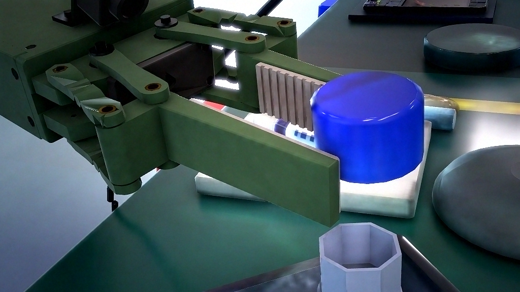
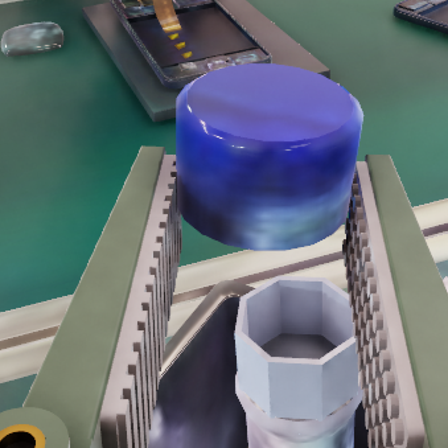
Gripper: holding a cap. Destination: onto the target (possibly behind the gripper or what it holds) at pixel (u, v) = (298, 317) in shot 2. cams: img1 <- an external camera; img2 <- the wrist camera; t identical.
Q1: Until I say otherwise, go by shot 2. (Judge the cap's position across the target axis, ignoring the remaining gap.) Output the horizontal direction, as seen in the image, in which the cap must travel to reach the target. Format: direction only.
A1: right

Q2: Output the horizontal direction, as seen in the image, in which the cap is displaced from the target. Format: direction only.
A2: left

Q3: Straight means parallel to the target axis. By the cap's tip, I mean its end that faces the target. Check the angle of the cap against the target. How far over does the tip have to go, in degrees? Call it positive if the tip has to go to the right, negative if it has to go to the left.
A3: +6°

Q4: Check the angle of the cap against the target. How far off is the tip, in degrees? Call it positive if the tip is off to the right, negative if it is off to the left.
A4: -6°

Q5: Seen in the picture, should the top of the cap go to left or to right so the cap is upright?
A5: left
